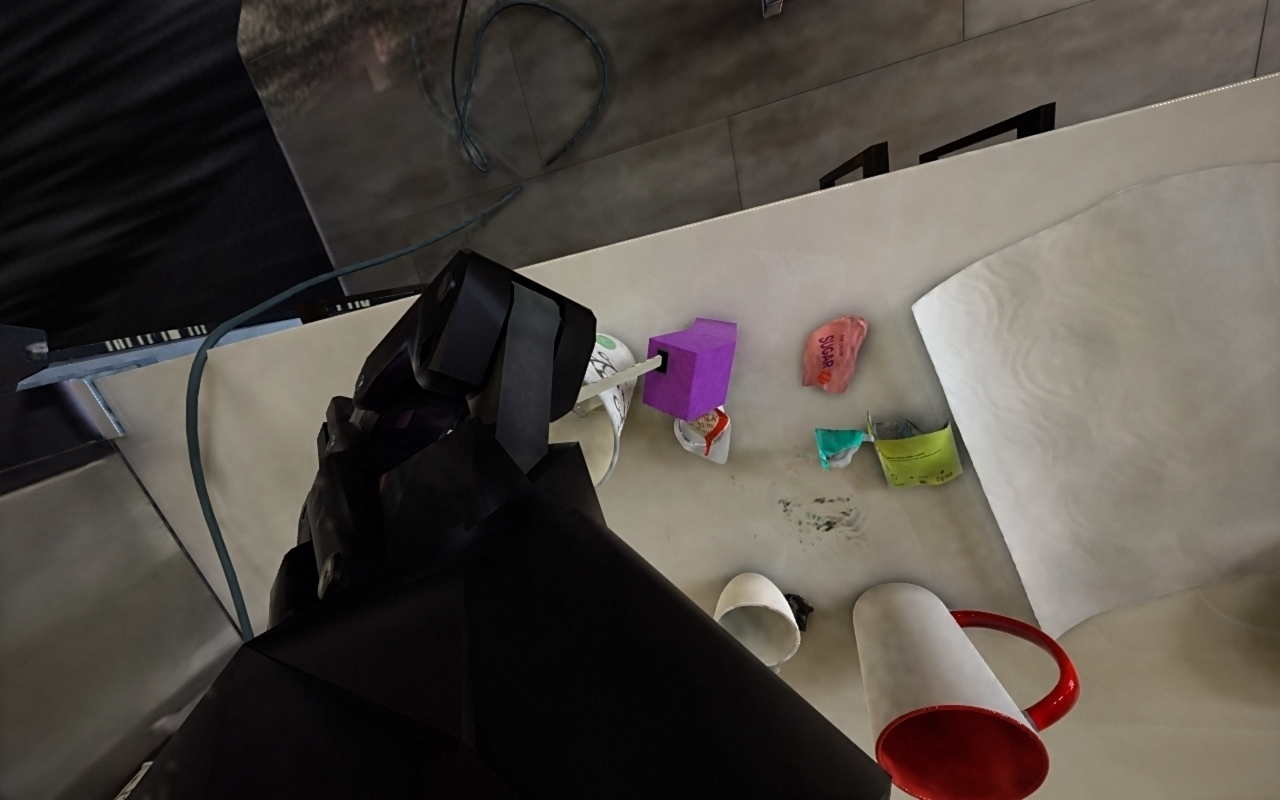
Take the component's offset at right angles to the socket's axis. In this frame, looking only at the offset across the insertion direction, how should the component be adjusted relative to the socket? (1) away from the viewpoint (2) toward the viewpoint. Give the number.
1

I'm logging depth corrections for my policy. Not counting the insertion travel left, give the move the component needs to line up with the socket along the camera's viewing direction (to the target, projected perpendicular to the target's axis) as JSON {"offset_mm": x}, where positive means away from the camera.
{"offset_mm": 4}

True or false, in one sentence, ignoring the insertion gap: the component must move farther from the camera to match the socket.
True, it must move farther from the camera.

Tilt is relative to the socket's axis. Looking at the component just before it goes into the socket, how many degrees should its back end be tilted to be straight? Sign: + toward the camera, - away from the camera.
-2.1°

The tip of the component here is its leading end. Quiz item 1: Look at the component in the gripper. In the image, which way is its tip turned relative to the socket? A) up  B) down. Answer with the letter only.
A

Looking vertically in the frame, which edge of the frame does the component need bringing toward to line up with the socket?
The bottom edge

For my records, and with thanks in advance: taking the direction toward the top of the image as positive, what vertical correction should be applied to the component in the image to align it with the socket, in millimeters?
-1 mm

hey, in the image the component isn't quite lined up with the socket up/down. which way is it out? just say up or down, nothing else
up
